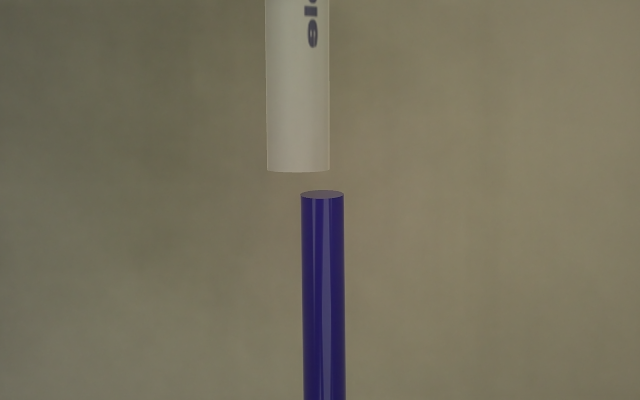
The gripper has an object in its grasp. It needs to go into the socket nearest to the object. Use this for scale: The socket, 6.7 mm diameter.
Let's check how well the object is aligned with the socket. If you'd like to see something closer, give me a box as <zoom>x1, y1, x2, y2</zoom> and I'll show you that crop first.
<zoom>180, 110, 460, 390</zoom>
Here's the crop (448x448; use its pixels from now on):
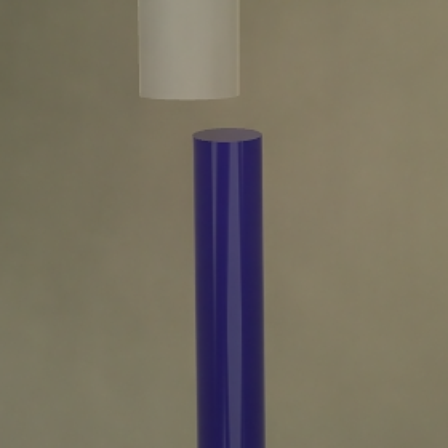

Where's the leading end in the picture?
(227, 134)

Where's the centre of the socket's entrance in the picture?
(189, 95)

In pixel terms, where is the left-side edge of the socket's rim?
(147, 95)

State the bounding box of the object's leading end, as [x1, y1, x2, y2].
[192, 128, 262, 141]

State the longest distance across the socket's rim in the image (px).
83 px

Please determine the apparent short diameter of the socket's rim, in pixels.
7 px

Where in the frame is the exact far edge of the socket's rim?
(190, 91)

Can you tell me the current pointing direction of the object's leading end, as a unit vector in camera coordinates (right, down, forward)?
[-0.01, -0.98, -0.21]

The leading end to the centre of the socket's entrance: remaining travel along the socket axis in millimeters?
4 mm

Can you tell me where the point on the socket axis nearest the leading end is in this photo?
(189, 139)

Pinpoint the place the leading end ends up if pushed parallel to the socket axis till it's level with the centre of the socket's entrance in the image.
(227, 91)

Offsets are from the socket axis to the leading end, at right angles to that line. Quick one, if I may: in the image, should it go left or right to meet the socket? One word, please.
left

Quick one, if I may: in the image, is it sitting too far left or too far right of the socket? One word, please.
right

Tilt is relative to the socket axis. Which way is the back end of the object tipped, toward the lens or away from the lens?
Away from the lens

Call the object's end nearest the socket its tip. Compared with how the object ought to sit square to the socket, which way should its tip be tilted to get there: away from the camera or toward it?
Away from the camera

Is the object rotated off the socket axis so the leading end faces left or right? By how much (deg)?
Left, 1°

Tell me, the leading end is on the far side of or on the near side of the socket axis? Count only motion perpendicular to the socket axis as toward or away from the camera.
Far side
